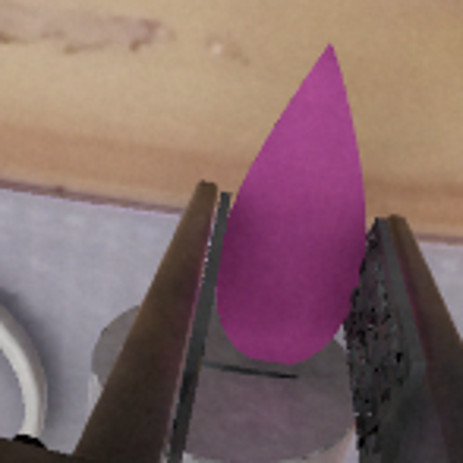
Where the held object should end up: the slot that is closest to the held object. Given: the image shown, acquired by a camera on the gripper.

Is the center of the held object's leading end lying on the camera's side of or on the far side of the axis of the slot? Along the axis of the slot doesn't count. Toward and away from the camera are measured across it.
far side
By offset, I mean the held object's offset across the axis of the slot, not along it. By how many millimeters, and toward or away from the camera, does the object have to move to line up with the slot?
1.8 mm toward the camera.
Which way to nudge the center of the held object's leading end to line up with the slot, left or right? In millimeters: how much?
left, 7.4 mm
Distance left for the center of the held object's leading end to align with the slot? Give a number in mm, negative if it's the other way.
7.4
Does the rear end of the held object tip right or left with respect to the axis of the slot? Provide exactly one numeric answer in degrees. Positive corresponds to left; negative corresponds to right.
1
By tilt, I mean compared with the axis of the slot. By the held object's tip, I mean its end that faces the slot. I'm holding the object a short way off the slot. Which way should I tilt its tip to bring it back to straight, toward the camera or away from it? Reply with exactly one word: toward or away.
away
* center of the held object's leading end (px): (270, 361)
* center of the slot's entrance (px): (229, 368)
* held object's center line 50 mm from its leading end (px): (316, 125)
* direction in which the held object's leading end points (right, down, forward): [-0.15, 0.96, 0.24]
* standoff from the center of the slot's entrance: 2.6 mm
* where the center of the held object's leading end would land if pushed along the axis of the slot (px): (268, 370)
